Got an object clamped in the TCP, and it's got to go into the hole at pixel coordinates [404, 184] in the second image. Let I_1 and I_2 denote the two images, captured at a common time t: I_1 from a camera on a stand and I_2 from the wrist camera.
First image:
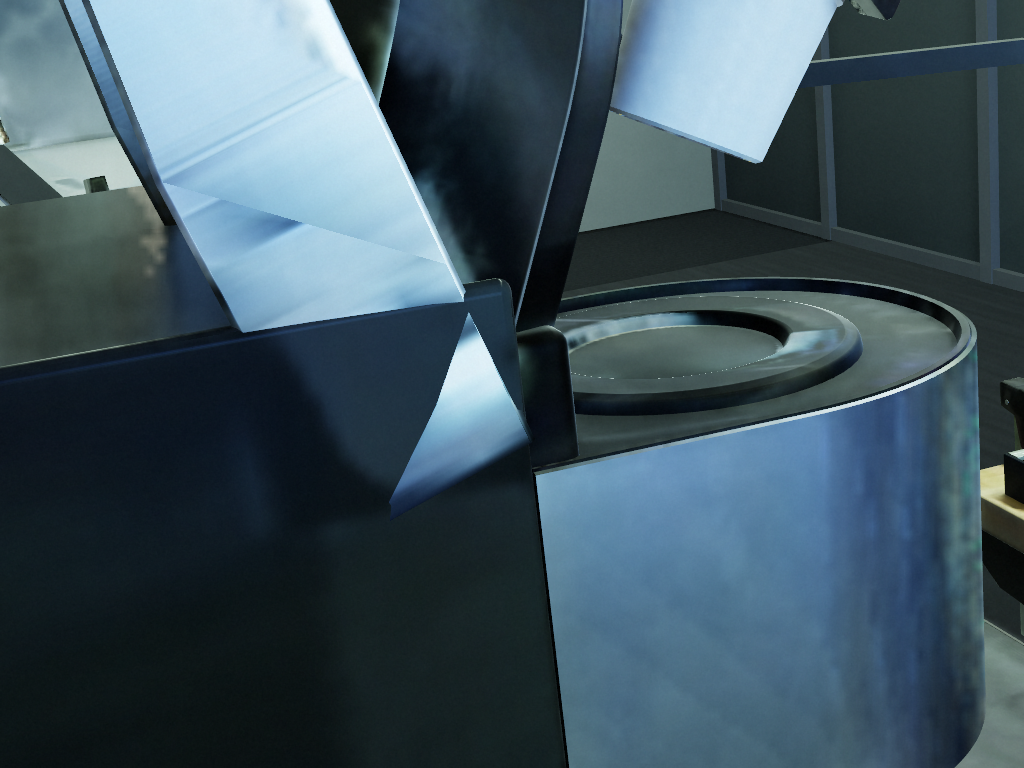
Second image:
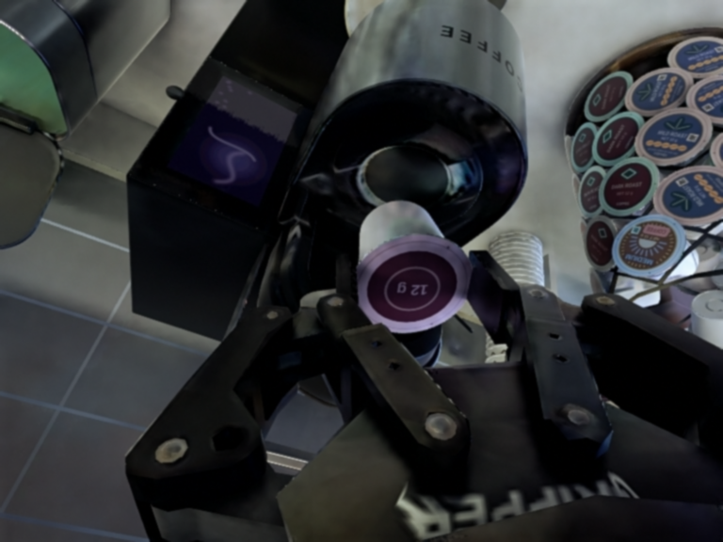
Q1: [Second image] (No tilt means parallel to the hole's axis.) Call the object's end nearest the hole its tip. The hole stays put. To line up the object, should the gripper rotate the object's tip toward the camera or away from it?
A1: Rotate the tip 23° toward the camera.

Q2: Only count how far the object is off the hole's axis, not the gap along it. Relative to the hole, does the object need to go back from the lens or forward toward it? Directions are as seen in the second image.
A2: Back from the lens, 9.9 mm.

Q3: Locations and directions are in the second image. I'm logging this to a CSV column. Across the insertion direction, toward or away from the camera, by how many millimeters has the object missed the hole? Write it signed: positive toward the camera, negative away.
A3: 9.9

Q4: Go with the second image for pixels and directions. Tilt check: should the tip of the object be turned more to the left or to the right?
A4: right

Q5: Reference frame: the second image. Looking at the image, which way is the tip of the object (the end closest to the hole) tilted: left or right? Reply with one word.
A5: left

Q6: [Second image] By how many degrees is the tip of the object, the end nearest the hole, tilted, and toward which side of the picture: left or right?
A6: 13° to the left
